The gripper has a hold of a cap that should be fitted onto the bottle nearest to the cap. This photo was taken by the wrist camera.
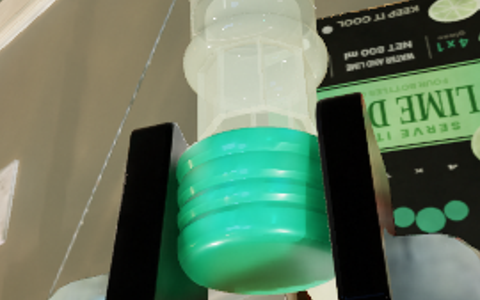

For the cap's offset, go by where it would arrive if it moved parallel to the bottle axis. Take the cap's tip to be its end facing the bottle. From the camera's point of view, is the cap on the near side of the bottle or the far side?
The near side.

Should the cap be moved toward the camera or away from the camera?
away from the camera

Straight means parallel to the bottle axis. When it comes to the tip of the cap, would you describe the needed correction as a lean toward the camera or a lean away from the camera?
Away

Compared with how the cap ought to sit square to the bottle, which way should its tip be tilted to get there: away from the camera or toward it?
Away from the camera
